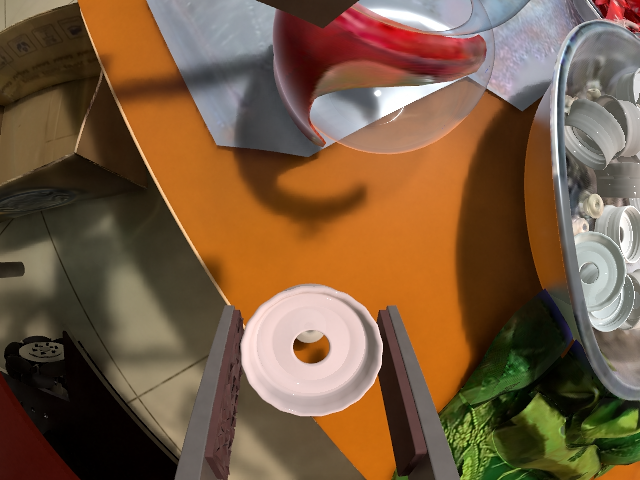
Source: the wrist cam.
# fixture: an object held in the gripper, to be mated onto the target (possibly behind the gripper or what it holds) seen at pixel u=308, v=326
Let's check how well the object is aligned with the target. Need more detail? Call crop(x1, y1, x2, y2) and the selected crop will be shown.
crop(230, 250, 410, 430)
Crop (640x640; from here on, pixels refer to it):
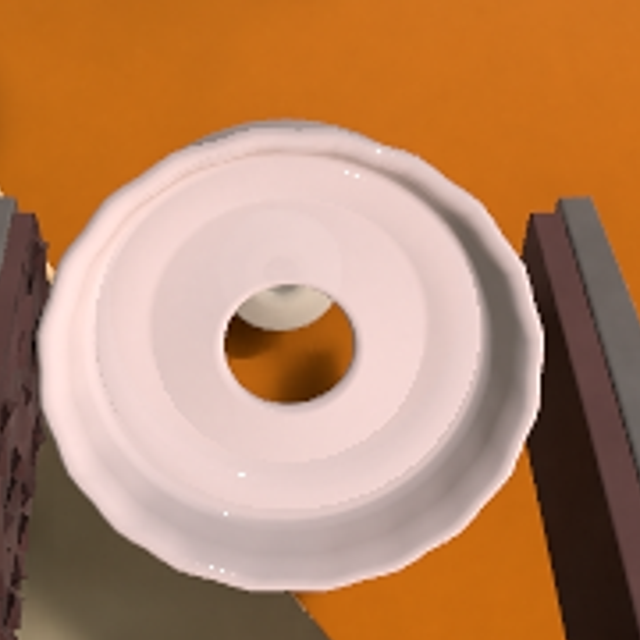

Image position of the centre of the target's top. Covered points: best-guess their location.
(280, 272)

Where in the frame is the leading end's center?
(285, 303)

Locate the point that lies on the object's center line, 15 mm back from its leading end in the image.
(289, 349)

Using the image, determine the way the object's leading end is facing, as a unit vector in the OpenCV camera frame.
[-0.05, -0.02, 1.00]

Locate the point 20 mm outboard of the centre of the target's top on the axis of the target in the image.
(282, 312)

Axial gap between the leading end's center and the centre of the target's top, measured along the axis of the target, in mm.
Can't tell exactly when looking along the axis: roughly 23 to 40 mm. A side view would help.

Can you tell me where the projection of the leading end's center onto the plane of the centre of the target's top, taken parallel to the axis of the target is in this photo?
(281, 249)

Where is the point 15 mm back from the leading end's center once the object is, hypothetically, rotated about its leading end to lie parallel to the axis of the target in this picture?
(288, 343)

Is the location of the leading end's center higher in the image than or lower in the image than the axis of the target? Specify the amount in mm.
3.3 mm higher

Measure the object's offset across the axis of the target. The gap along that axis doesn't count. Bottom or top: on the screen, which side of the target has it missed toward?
top

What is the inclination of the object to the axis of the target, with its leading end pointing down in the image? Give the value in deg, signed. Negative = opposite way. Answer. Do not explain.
-3

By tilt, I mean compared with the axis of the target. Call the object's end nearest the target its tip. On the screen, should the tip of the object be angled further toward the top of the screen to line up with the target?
No
